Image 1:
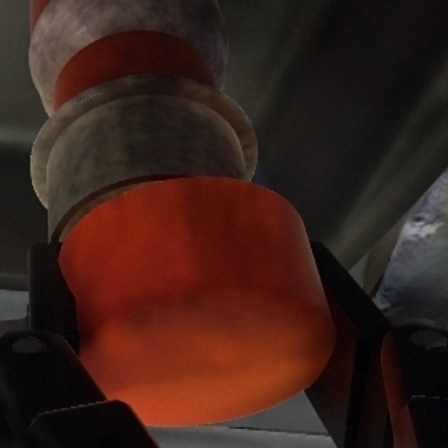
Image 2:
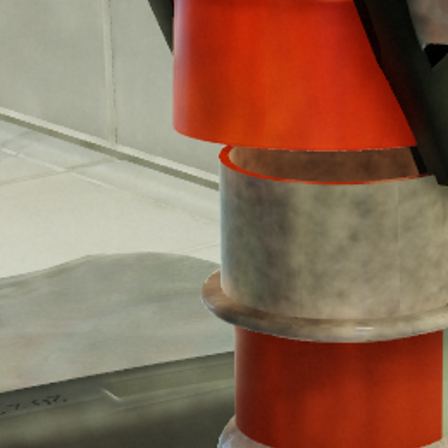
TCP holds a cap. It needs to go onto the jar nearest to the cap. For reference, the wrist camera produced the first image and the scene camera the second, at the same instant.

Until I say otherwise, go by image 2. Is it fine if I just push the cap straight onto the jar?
No. Swing the cap's tail end 2.6° to the left and 5.1° toward the viewer, pivoting on its leading end. Move the cap 4.5 mm to the right and 0.8 mm toward the viewer. Then guide it straight on.
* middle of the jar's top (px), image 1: (155, 251)
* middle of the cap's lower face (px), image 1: (180, 255)
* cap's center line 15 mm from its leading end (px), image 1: (194, 328)
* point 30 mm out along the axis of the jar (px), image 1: (177, 393)
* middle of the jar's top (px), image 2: (344, 151)
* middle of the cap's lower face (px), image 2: (314, 129)
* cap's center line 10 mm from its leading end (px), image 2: (316, 64)
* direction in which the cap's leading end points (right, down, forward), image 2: [0.01, 0.97, 0.23]
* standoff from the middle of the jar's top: 3.4 mm
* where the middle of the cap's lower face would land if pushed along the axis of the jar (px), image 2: (314, 150)
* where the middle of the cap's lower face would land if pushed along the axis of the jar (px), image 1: (177, 241)
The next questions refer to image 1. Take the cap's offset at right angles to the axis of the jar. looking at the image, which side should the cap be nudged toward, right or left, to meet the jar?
left
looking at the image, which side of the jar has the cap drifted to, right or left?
right
